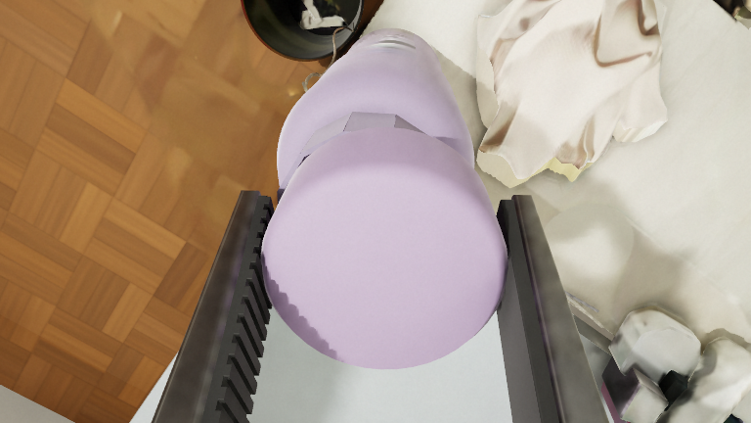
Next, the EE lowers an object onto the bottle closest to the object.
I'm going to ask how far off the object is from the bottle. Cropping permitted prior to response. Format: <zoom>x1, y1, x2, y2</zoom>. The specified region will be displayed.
<zoom>200, 33, 590, 423</zoom>
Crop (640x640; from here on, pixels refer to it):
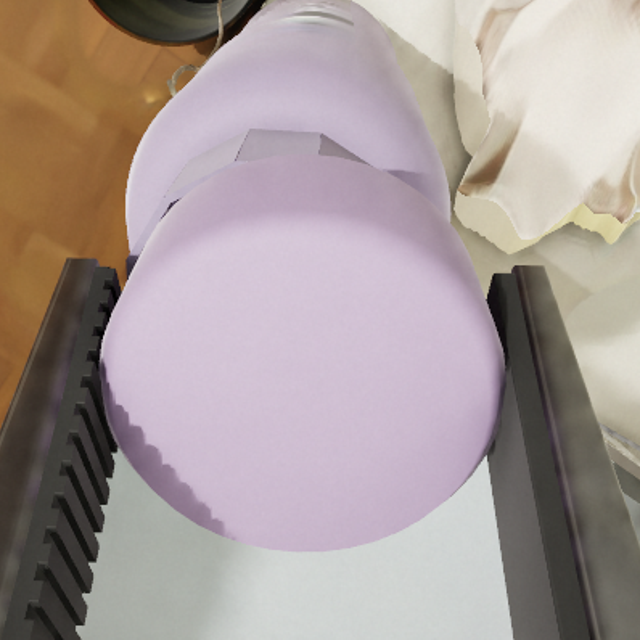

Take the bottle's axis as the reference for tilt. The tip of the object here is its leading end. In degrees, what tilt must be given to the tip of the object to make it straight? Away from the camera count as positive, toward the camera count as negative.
+4°

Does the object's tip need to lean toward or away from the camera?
It needs to lean away from the camera.

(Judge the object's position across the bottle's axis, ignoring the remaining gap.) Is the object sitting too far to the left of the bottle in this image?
No

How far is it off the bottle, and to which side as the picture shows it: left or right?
5.8 mm to the right

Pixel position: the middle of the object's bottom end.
(304, 316)

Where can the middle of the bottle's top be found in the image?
(270, 305)

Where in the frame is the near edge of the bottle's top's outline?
(289, 160)

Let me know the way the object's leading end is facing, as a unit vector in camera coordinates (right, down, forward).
[0.05, -0.47, 0.88]

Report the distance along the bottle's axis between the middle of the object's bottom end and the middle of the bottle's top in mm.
3.2 mm

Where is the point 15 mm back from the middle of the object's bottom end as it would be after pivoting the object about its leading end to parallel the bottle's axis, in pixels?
(300, 360)

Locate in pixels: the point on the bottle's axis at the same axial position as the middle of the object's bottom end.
(269, 313)

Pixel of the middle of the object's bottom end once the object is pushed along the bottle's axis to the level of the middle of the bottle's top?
(305, 308)
